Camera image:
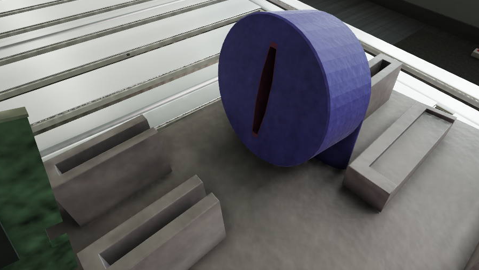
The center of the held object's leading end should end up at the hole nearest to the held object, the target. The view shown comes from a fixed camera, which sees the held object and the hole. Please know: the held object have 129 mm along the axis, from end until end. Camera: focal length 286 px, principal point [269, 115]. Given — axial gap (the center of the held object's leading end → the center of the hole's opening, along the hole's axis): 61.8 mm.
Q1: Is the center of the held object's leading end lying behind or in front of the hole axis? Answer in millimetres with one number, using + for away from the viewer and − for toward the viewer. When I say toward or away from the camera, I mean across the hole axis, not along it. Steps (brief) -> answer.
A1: Leading end at [58, 203], hole at [263, 94]
Gap along the axis ≈ 61.8 mm
Pushed straight in, it lands at [321, 98]
Its miss has a component of 53.2 px toward the viewer
Scale that way ≈ 2.34 px/mm
Offset = 53.2 / 2.34 = 22.7 mm
=> -22.7
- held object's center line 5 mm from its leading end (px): [10, 222]
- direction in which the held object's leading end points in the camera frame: [0.71, -0.27, 0.65]
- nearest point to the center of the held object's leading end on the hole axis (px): [37, 165]
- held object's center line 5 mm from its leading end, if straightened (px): [10, 222]
